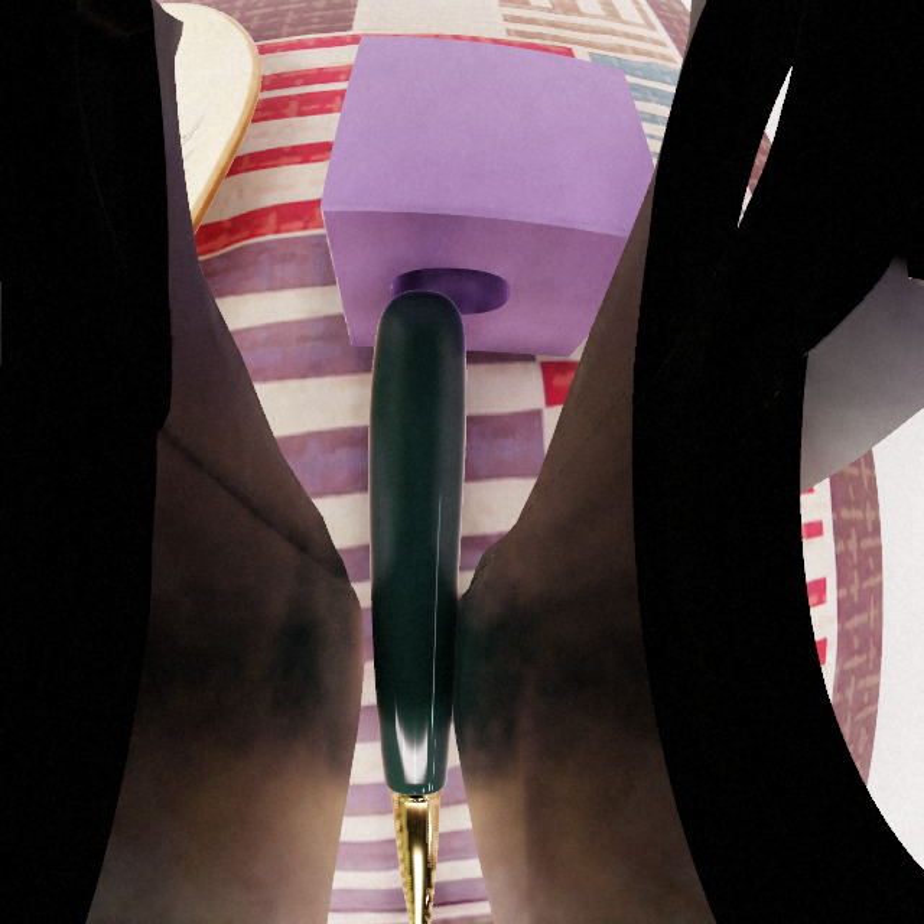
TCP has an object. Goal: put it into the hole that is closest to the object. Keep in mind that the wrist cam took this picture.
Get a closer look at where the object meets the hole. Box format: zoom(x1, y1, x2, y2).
zoom(220, 140, 660, 580)
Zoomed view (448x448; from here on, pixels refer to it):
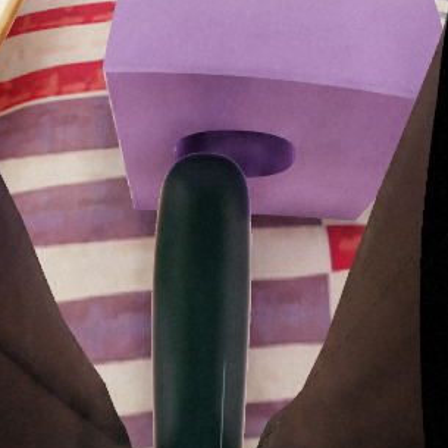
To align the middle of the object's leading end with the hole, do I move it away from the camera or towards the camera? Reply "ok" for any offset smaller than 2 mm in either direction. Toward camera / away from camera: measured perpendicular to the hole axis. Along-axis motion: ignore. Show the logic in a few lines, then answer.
Leading end at (206, 157), hole at (234, 155)
Gap along the axis ≈ 0.3 mm
Pushed straight in, it lands at (206, 156)
Its miss has a component of 1.1 px away from the camera
Scale that way ≈ 2.78 px/mm
Offset = 1.1 / 2.78 = 0.4 mm
Final answer: ok
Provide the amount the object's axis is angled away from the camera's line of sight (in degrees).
61°
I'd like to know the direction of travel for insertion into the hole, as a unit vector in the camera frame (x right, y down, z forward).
[0.00, -0.99, 0.16]
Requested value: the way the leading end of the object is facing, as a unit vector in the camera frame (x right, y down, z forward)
[0.01, -0.99, 0.16]
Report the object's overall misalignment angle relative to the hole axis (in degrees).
0°
